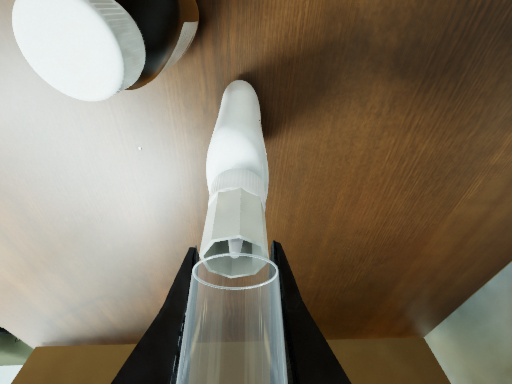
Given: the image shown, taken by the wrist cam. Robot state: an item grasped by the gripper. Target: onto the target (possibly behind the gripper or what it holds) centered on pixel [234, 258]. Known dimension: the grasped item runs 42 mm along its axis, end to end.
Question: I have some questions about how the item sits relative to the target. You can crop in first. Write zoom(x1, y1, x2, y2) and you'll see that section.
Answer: zoom(80, 124, 340, 384)
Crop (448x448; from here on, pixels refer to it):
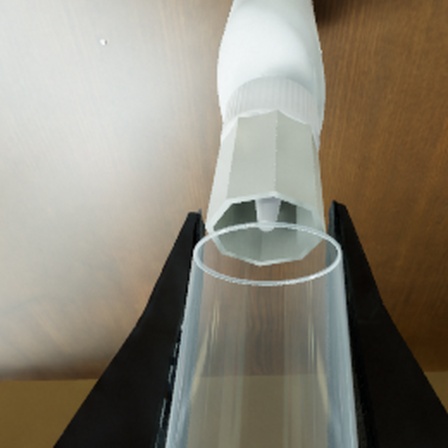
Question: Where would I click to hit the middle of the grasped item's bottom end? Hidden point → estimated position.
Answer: [268, 256]
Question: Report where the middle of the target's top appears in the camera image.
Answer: [266, 231]
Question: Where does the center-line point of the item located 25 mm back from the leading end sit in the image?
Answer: [264, 399]
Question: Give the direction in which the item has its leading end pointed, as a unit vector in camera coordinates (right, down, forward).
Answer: [-0.03, -0.75, 0.66]
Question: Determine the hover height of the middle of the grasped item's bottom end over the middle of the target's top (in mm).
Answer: 3.5 mm
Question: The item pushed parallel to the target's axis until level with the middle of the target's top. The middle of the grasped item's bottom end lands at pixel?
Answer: [269, 242]
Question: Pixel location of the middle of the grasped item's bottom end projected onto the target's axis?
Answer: [266, 245]
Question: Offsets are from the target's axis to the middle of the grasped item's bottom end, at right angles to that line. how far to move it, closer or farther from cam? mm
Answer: closer, 3.6 mm
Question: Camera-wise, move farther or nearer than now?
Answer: Nearer
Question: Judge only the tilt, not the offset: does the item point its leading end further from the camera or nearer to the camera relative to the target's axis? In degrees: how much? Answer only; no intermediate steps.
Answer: Nearer, 10 degrees
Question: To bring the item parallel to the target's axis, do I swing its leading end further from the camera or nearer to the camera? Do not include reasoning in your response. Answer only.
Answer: Further
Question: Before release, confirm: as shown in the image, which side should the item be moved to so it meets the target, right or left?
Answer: Left
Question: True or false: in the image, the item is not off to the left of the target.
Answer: True
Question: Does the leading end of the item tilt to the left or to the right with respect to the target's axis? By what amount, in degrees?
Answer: Left, 1 degree
